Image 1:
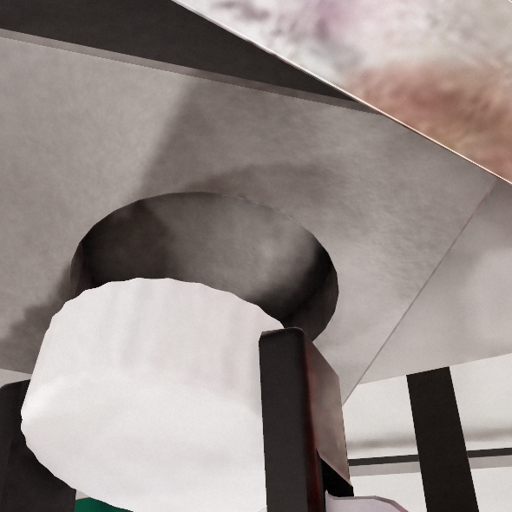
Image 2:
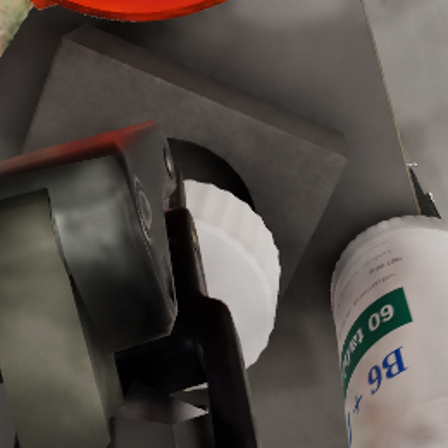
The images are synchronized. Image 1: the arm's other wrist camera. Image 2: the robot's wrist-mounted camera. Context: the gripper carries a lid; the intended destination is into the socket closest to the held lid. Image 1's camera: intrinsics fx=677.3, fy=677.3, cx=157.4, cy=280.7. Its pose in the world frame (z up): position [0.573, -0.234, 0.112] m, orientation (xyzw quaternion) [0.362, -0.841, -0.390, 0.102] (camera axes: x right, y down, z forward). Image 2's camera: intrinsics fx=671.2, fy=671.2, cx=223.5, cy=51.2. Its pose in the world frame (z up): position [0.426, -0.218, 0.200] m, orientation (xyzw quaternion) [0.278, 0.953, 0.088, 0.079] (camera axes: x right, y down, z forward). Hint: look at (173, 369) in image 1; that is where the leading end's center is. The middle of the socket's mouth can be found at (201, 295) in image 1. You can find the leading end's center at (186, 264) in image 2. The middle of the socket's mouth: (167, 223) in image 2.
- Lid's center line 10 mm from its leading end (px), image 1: (165, 412)
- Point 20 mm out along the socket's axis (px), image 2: (153, 258)
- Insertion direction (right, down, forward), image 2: [0.10, -0.21, 0.97]
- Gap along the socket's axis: 12.0 mm
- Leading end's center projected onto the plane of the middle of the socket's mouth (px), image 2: (192, 243)
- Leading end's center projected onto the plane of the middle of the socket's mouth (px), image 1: (179, 321)
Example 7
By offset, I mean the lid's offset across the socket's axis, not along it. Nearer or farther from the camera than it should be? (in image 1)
farther
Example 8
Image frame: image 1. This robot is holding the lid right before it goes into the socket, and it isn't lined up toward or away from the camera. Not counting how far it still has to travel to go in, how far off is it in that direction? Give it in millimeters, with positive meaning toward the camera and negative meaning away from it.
-8.8 mm
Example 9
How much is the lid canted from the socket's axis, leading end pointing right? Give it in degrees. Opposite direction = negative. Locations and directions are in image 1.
3
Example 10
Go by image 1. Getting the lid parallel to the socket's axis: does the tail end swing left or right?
Right
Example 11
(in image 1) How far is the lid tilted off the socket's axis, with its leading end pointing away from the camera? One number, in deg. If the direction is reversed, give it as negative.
0
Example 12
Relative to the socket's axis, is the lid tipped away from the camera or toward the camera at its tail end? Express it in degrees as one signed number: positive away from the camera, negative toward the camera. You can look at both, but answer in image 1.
0
